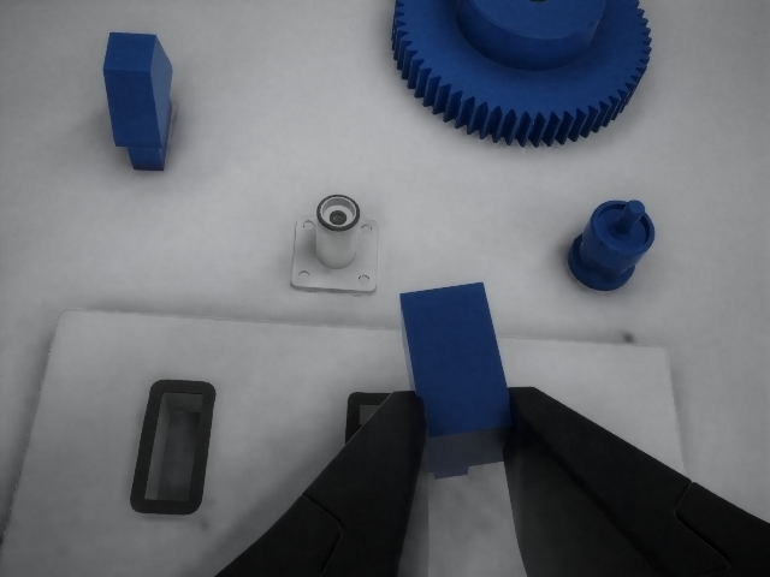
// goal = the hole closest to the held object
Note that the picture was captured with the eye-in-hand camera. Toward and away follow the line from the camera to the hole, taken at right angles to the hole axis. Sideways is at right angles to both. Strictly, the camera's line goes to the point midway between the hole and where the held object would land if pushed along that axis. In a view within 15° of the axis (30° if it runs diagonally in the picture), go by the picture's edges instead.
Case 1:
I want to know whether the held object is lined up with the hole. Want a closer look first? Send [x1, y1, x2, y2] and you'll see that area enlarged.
[330, 280, 620, 570]
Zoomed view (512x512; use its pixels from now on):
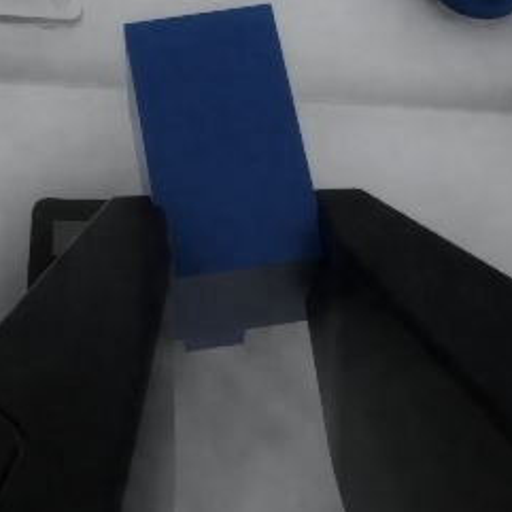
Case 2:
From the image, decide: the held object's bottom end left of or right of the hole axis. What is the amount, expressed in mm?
right, 8.0 mm
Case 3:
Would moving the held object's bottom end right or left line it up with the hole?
left
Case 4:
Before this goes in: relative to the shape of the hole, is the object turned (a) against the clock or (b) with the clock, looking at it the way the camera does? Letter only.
a
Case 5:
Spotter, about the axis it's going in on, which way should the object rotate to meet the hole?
Clockwise
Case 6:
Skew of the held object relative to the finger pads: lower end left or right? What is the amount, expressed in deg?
right, 1.4°
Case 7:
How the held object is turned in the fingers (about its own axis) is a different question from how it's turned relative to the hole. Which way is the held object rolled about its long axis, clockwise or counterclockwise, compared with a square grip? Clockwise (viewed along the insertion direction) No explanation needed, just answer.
counterclockwise
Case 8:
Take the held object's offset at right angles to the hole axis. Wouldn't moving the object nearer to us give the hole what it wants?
Yes
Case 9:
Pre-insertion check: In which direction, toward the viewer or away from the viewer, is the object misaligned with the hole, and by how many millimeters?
Away from the viewer, 5.2 mm
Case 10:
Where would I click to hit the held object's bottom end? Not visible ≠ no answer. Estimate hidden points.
(211,251)
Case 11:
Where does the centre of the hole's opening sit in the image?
(98,308)
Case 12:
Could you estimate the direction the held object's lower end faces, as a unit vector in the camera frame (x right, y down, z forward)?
[0.04, 0.47, 0.88]
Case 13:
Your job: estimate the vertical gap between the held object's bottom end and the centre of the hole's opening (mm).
13.3 mm
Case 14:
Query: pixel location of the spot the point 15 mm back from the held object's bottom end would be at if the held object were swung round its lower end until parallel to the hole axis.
(239,193)
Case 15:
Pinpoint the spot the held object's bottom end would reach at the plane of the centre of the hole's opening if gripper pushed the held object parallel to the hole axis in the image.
(190,293)
